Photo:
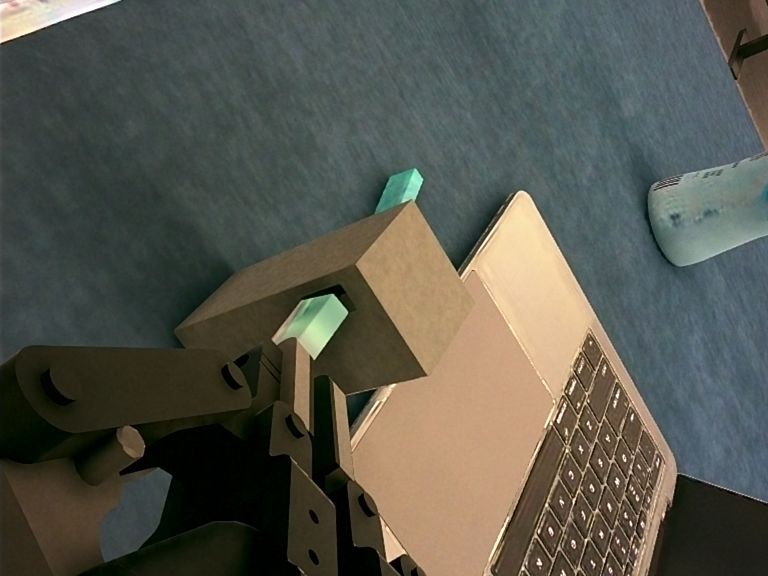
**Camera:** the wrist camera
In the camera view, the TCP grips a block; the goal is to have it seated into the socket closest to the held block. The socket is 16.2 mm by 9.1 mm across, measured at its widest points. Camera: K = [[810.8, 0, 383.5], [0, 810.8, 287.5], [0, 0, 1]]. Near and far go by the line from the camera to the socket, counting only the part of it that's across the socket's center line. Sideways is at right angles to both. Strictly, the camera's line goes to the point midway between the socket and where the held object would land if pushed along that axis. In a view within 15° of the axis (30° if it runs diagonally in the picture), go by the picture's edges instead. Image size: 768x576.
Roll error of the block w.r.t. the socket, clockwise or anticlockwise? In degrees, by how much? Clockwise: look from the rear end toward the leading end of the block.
0°

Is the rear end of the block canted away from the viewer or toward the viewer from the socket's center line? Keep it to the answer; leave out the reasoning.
away

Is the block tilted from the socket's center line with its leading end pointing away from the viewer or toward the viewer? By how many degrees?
12° toward

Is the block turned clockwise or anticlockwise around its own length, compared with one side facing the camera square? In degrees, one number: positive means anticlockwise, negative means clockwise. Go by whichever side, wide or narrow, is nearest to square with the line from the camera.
-25

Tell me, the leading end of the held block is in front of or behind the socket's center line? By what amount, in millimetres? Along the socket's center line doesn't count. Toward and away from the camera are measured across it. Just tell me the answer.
2.1 mm in front

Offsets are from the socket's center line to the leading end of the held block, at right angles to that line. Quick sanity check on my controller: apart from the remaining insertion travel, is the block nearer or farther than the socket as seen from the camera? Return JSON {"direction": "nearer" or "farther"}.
{"direction": "nearer"}

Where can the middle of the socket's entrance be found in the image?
[328, 303]

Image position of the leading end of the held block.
[325, 305]

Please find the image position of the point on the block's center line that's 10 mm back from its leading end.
[305, 331]

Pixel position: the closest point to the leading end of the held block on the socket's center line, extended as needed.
[322, 310]

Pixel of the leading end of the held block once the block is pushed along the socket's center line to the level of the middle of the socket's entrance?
[330, 299]
